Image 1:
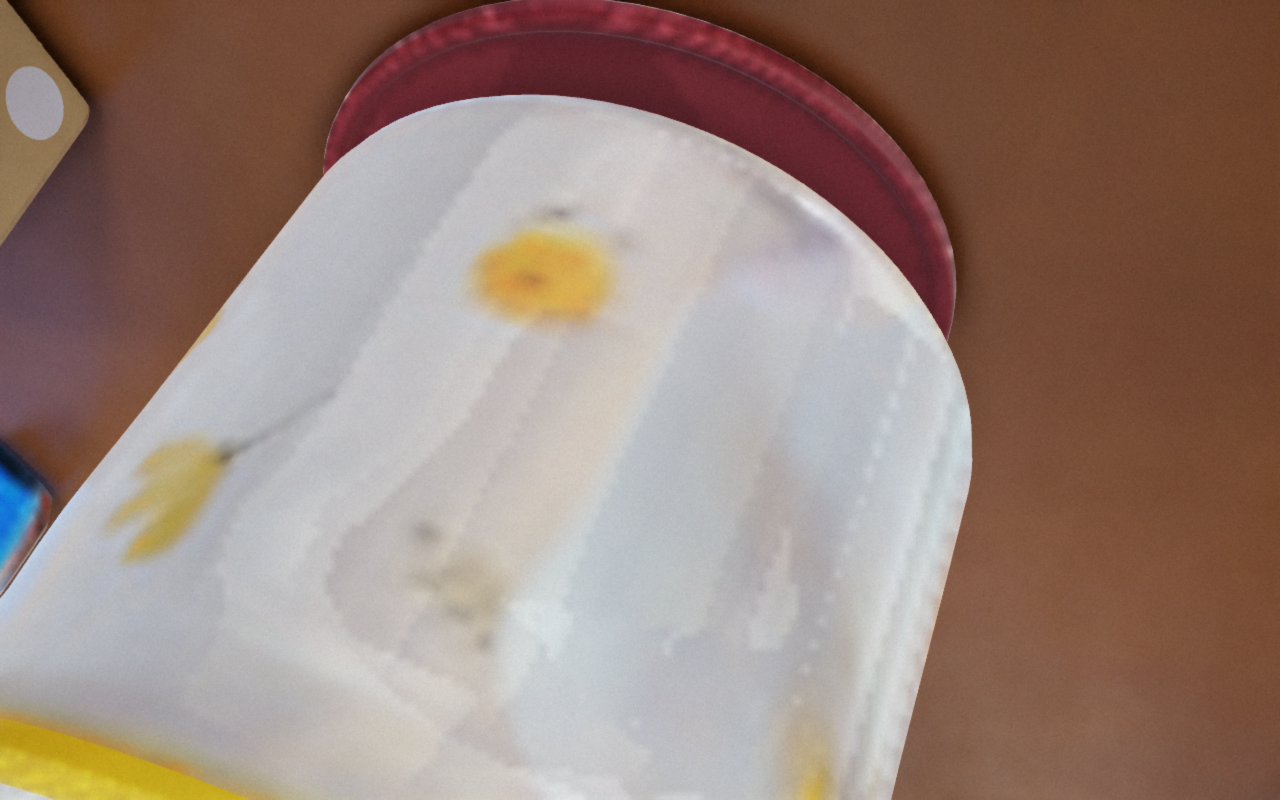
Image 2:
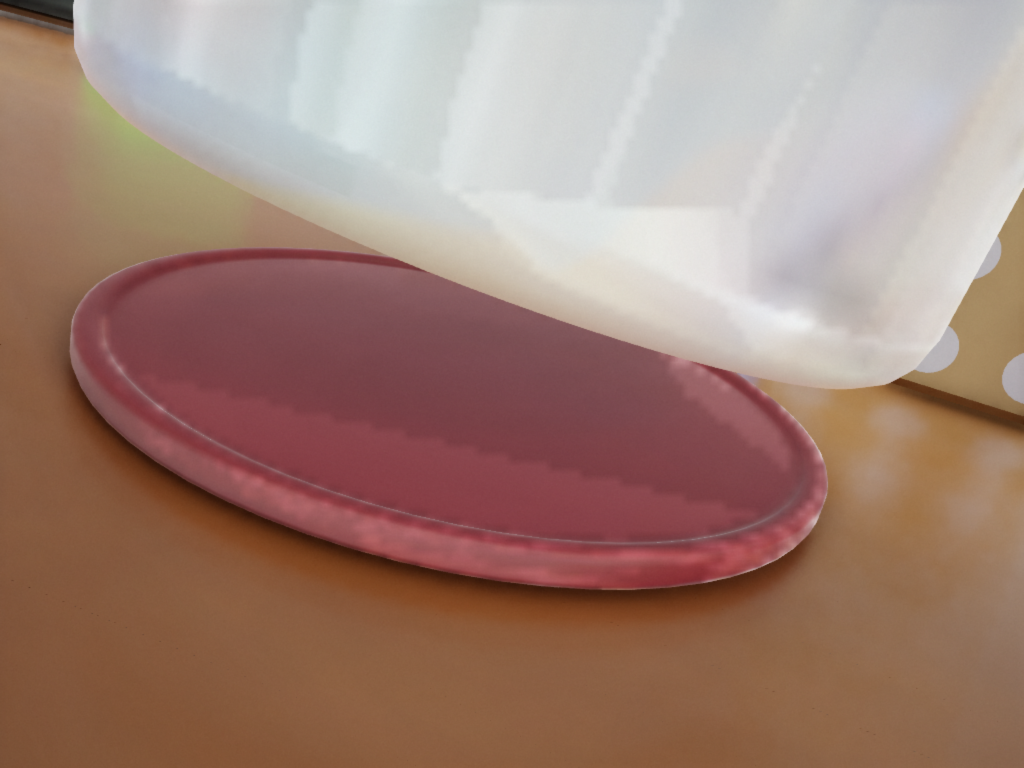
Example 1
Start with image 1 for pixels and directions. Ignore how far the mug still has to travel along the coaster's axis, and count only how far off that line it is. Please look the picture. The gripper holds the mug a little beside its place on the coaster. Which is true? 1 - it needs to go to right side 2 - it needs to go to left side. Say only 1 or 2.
2
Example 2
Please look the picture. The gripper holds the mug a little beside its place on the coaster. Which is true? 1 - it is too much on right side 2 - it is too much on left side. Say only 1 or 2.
1
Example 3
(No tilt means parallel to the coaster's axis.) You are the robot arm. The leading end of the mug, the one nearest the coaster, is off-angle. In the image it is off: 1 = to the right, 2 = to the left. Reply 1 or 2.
1
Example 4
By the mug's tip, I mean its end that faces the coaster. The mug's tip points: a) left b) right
b
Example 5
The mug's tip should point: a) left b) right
a
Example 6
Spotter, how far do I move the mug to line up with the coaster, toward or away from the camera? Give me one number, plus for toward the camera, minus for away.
-5 mm
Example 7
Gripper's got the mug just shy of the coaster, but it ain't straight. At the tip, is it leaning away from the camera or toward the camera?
Away
